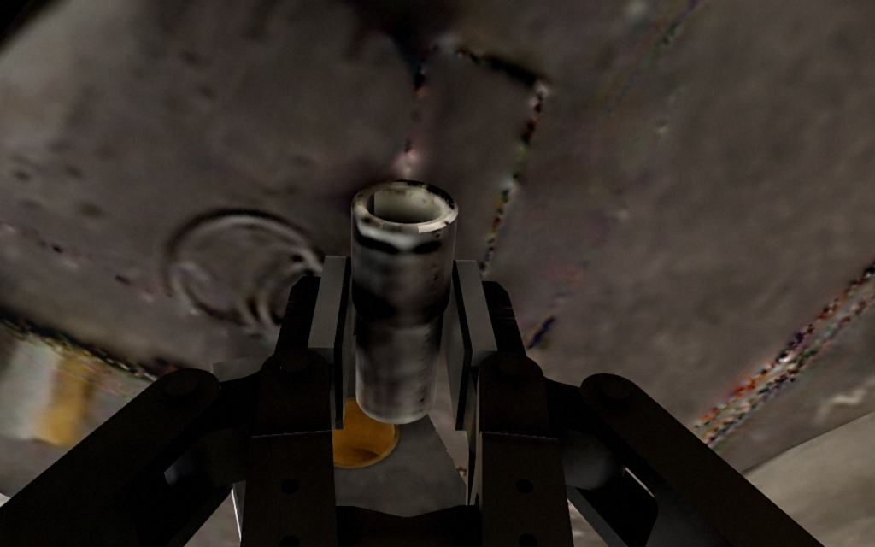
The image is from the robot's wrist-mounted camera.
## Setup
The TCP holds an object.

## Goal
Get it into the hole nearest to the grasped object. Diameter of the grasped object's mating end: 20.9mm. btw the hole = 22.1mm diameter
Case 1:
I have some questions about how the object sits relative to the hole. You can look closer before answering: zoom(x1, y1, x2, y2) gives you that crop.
zoom(140, 70, 550, 480)
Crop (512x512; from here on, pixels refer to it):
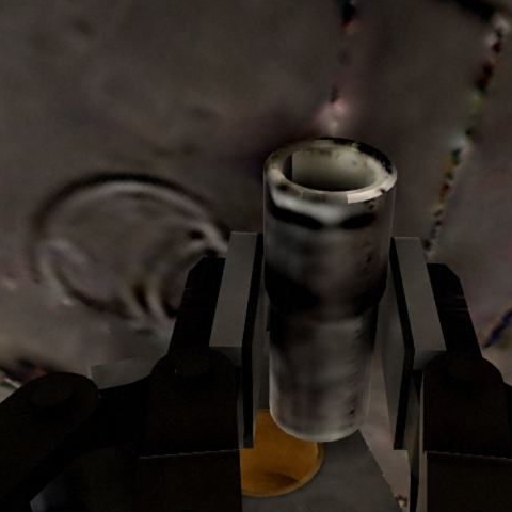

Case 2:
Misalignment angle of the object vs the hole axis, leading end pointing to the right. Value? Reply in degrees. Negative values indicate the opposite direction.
0

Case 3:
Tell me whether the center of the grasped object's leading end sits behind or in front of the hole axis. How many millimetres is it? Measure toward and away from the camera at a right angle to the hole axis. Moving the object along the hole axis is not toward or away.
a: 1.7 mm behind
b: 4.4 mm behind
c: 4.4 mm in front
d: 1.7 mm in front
b

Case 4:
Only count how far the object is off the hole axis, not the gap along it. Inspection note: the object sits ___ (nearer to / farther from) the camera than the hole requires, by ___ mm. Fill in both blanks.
Farther from, 4.4 mm

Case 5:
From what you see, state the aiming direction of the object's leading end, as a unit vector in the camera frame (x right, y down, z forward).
[-0.07, 0.82, 0.56]

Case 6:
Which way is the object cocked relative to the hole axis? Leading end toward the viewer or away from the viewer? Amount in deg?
1 degree away

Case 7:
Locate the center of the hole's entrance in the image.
[265, 450]

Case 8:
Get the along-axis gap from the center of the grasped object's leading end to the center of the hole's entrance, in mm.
7.7

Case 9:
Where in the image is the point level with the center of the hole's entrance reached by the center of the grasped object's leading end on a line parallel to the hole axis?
[318, 434]

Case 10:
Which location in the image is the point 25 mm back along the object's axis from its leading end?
[323, 316]

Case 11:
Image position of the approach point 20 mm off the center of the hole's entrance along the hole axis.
[264, 378]

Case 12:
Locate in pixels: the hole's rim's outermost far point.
[267, 412]

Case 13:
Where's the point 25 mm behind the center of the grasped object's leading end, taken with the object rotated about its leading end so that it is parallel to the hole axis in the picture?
[323, 314]

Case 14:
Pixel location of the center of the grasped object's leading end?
[319, 408]
